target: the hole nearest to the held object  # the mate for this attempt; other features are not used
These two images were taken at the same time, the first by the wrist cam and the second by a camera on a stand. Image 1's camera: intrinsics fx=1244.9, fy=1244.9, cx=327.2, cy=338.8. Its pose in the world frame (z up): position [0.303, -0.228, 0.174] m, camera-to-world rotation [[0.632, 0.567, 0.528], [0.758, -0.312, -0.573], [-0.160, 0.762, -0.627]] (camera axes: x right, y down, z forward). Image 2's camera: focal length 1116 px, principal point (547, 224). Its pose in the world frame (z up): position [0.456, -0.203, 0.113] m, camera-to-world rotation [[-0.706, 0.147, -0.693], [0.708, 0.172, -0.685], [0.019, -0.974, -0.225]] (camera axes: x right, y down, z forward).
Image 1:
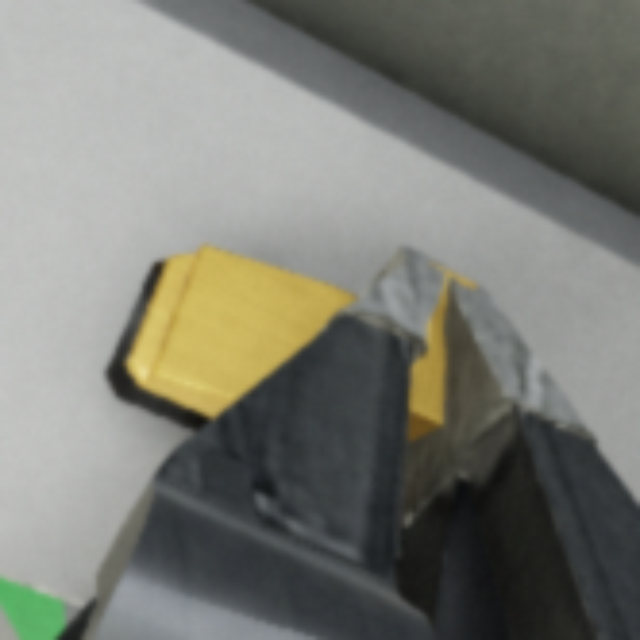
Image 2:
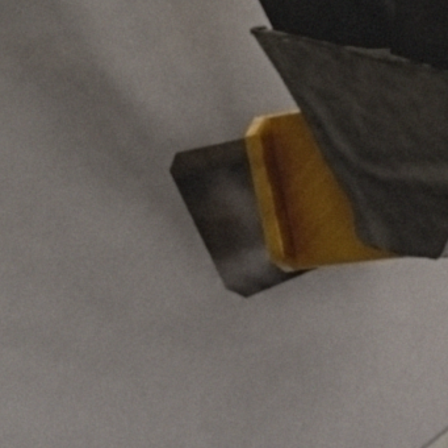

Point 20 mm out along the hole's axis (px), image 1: (305, 366)
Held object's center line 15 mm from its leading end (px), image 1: (321, 323)

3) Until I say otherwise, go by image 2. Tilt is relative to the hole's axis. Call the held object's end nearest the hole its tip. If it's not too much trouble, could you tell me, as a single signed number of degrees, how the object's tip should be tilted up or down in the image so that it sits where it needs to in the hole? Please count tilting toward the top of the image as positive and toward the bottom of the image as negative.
-17°

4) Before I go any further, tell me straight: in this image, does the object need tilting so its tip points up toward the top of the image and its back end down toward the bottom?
No
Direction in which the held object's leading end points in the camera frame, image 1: [-0.39, 0.35, 0.85]
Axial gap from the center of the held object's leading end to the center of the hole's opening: 8.1 mm
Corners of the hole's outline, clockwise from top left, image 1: (159, 248), (396, 359), (344, 495), (98, 389)
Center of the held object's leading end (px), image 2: (333, 177)
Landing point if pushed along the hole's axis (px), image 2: (287, 202)
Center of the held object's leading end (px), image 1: (272, 369)
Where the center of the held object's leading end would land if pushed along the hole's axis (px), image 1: (253, 372)

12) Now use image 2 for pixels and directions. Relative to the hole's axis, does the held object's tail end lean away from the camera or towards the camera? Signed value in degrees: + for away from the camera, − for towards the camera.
1

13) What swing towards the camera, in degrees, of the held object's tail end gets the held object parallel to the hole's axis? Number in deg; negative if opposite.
1
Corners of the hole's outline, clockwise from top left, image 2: (161, 155), (329, 119), (387, 239), (232, 303)
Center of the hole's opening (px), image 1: (253, 374)

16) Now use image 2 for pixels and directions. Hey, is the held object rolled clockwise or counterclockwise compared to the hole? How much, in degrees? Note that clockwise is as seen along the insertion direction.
1° clockwise
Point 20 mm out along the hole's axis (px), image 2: (405, 137)
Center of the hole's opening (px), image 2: (286, 201)

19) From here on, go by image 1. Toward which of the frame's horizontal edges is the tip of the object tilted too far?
Toward the bottom edge

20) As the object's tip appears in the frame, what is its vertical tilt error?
Tip tilted down
